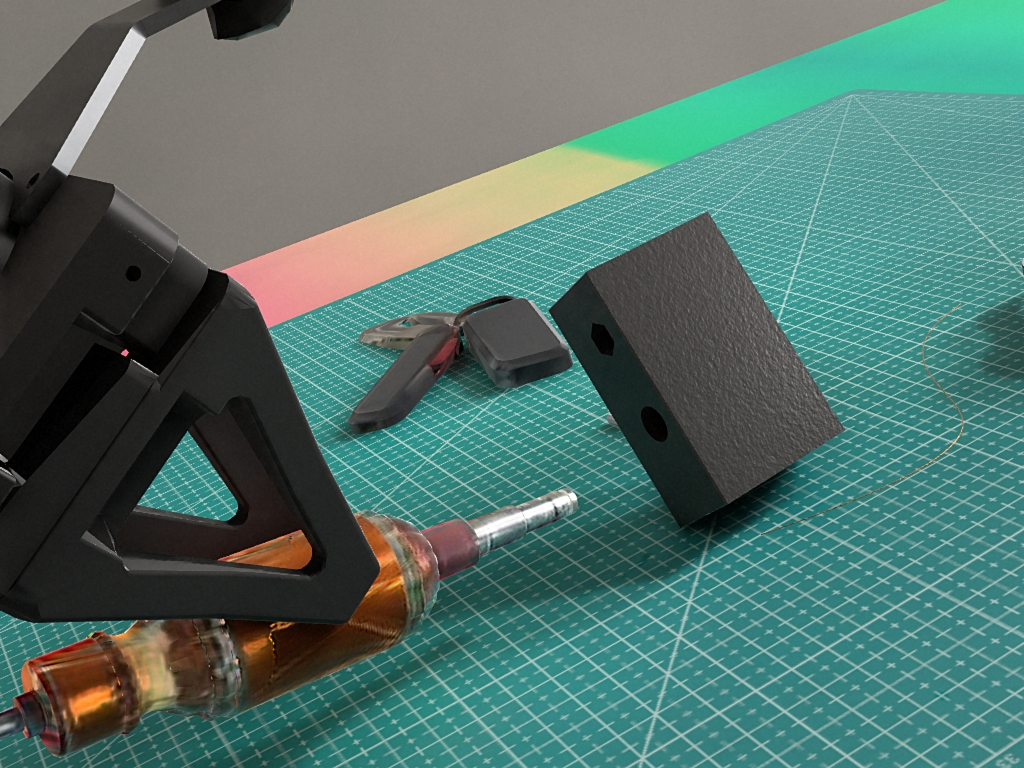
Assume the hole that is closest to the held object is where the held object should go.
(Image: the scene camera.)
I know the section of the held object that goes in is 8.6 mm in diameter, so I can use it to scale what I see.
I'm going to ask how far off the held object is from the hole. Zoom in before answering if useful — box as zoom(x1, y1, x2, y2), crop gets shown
zoom(450, 330, 710, 590)
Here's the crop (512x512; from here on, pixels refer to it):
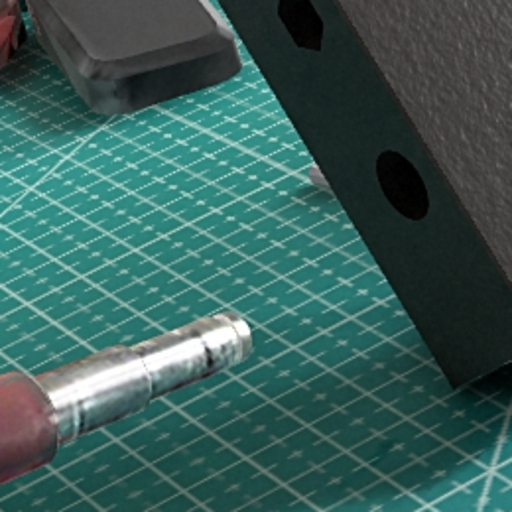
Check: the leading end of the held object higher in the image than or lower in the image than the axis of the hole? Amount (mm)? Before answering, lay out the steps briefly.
Leading end at [238, 334], hole at [402, 185]
Gap along the axis ≈ 30.8 mm
Pushed straight in, it lands at [420, 228]
Its miss has a component of 46.1 px toward the bottom of the picture
Scale that way ≈ 7.69 px/mm
Offset = 46.1 / 7.69 = 6.0 mm
Answer: Lower, 6.0 mm
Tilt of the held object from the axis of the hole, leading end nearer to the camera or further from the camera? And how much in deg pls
Further, 9 degrees
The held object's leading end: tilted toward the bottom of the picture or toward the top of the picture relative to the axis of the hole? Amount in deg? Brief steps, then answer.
Leading end at [238, 334]
30 mm back along its center line: [47, 410]
If it were straight, that would be at [47, 447]
The difference has a component of 31.6 px toward the top of the picture
At about 8.35 px/mm, that's 31.6 / 8.35 = 3.8 mm
Its back end leans asin(3.8 / 30) = 7° that way, so its leading end points toward the bottom of the picture
Answer: Down, 7 degrees
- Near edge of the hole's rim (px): [419, 174]
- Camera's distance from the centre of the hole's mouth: 36.5 cm
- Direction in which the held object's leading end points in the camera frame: [0.79, -0.26, 0.56]
